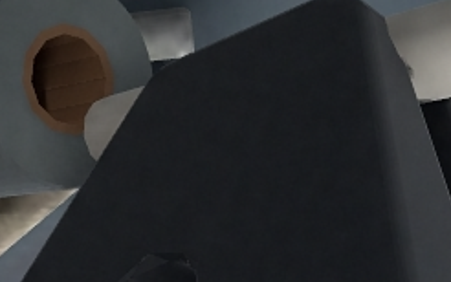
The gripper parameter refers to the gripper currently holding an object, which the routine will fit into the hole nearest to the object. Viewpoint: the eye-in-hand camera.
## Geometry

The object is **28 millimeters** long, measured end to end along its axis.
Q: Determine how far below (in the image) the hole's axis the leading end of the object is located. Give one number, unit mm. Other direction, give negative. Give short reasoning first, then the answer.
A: Leading end at [108, 135], hole at [69, 79]
Gap along the axis ≈ 2.9 mm
Pushed straight in, it lands at [80, 139]
Its miss has a component of 61.3 px down in the image
Scale that way ≈ 15.99 px/mm
Offset = 61.3 / 15.99 = 3.8 mm
=> 3.8
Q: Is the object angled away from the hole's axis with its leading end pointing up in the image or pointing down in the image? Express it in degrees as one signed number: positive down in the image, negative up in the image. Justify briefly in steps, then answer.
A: Leading end at [108, 135]
20 mm back along its center line: [357, 71]
If it were straight, that would be at [349, 97]
The difference has a component of 23.6 px up in the image
At about 19.94 px/mm, that's 23.6 / 19.94 = 1.2 mm
Its back end leans asin(1.2 / 20) = 3° that way, so its leading end points down in the image
=> 3
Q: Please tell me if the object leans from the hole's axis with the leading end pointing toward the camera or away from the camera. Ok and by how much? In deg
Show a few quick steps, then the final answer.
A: If it were straight, the object would be seen about 37° from end-on
It's seen about 40° from end-on
Its back end leans 40 - 37 = 3° away from the camera, so its leading end points toward the camera
=> 3° toward
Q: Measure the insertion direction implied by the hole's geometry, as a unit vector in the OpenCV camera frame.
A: [-0.59, 0.10, 0.80]
